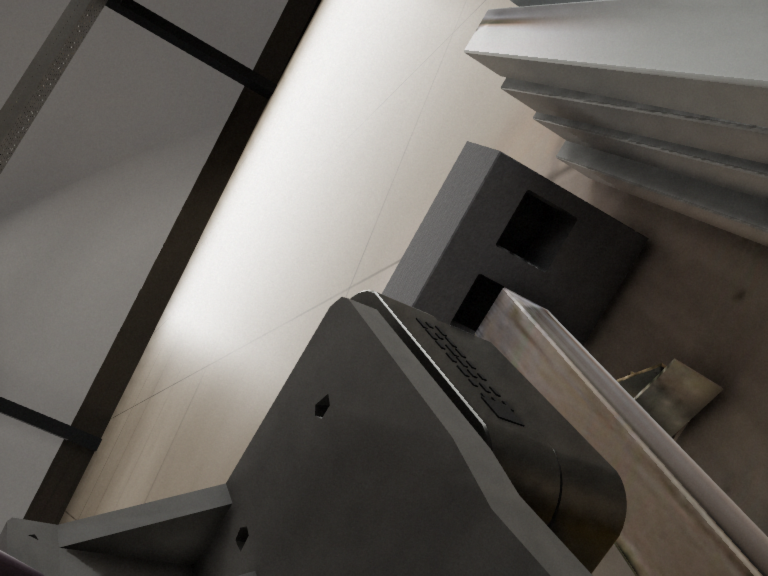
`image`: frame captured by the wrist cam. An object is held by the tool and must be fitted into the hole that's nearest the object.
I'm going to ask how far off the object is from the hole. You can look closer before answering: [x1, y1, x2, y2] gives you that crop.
[350, 210, 580, 440]
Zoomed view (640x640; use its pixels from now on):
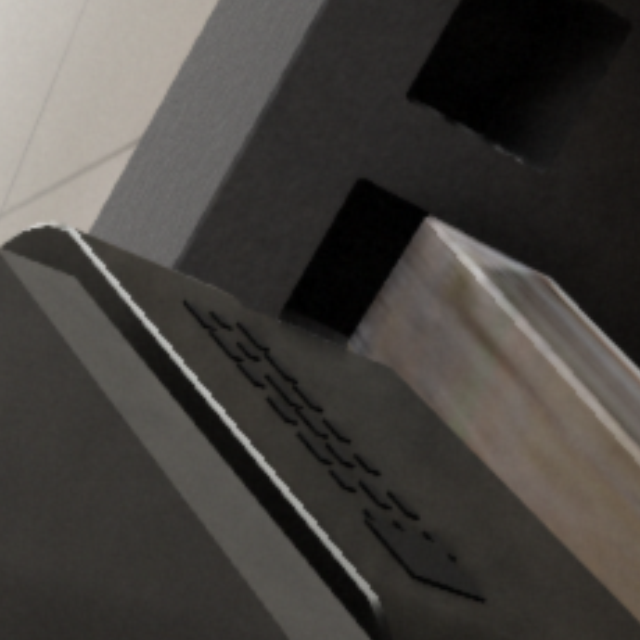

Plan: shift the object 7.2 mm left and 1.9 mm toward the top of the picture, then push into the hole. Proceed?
No. Swing the object's tail end 2° right and 3° toward the top of the picture, pivoting on its leading end. Then make that move, and push it straight in.

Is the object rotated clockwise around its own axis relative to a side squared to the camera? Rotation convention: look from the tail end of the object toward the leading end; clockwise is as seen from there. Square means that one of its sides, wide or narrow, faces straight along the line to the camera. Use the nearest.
No
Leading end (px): (450, 314)
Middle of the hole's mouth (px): (386, 289)
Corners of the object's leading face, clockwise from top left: (427, 213), (556, 281), (472, 412), (344, 347)
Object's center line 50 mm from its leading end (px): (569, 460)
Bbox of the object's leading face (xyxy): [344, 213, 556, 412]
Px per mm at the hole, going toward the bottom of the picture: 6.5
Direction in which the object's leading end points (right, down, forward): [-0.14, -0.32, 0.94]
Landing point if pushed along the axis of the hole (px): (433, 299)
